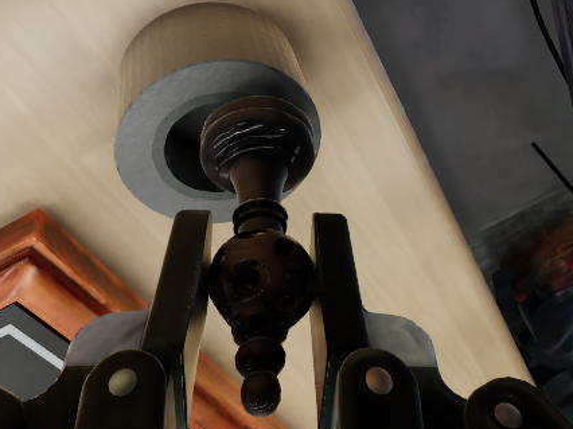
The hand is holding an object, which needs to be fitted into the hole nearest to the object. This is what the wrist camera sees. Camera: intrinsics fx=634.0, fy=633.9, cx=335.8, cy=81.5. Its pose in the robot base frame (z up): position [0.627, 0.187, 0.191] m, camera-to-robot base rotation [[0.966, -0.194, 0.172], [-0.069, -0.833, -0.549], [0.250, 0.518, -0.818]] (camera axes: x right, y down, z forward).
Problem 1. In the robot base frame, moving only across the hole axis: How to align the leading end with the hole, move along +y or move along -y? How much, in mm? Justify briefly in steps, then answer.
Move right ≈ -9.9 mm, along [1.00, 0.01, 0.00]
Move farther from the camera ≈ 8.7 mm, along [0.01, -1.00, 0.00]
y: -9.9 × 0.01 + 8.7 × -1.0 = -8.8 mm
=> -y, 8.8 mm
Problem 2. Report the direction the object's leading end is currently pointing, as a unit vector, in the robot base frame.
[0.15, 0.10, -0.98]
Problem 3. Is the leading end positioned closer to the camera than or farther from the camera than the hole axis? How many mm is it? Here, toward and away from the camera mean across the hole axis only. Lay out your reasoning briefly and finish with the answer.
Leading end at [258, 135], hole at [221, 148]
Gap along the axis ≈ 8.9 mm
Pushed straight in, it lands at [253, 115]
Its miss has a component of 26.1 px closer to the camera
Scale that way ≈ 3.0 px/mm
Offset = 26.1 / 3.0 = 8.7 mm
=> Closer, 8.7 mm
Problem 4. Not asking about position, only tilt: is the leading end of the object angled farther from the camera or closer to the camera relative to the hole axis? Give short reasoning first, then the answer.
If it were straight, the object would be seen about 37° from end-on
It's seen about 43° from end-on
Its rear end leans 43 - 37 = 6° farther from the camera, so its leading end points closer to the camera
=> Closer
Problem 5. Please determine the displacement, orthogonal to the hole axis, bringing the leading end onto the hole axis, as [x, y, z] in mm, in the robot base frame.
[-9.8, -8.8, 0.0]
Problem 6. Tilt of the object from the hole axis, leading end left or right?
Right
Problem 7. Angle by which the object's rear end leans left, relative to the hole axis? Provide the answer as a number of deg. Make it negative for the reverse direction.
9
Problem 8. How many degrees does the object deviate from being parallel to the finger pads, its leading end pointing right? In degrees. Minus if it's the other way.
-3
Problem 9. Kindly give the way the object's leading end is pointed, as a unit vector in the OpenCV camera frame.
[-0.10, -0.62, 0.78]
